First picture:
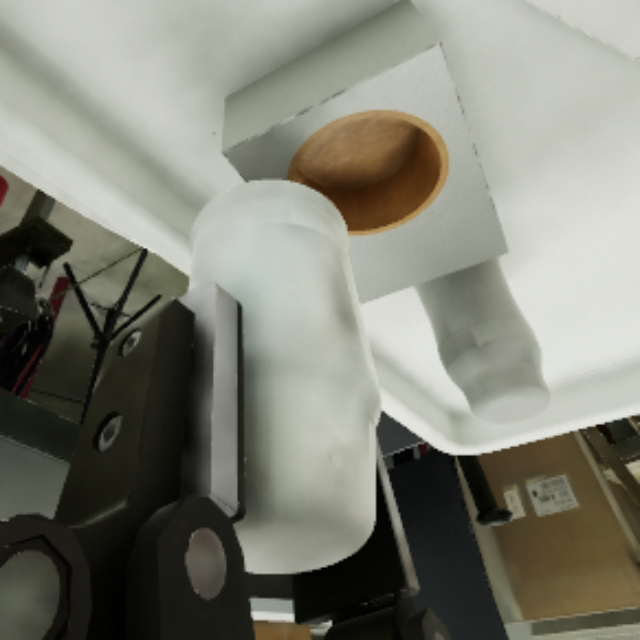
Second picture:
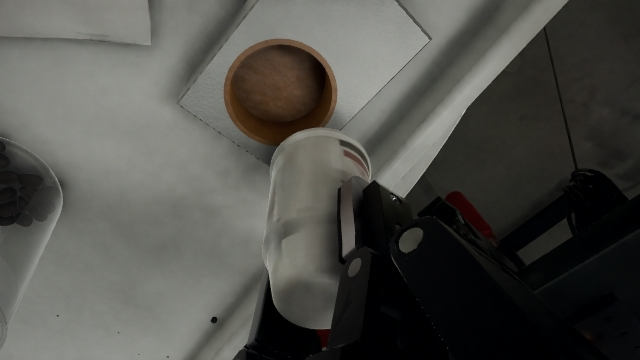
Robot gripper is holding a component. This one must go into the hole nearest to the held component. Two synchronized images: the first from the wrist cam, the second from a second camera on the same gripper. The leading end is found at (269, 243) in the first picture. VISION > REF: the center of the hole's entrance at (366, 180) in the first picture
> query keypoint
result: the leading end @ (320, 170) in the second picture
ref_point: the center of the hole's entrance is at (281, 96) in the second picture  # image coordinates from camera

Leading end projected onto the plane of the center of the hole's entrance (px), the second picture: (315, 149)
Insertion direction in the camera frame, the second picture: [-0.12, -0.55, 0.83]
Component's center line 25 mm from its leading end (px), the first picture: (273, 313)
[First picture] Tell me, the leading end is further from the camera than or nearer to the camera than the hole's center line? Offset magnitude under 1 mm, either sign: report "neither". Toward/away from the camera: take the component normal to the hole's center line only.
neither
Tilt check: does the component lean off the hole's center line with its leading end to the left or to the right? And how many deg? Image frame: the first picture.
2° left
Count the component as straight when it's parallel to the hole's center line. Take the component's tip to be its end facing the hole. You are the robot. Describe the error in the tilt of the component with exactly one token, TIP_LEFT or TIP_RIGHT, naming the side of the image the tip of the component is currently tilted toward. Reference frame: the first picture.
TIP_LEFT
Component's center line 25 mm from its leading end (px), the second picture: (320, 207)
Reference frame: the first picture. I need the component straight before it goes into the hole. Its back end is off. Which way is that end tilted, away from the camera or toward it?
Toward the camera.
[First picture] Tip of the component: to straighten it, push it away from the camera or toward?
Toward
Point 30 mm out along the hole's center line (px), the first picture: (389, 255)
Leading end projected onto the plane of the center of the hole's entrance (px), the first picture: (267, 198)
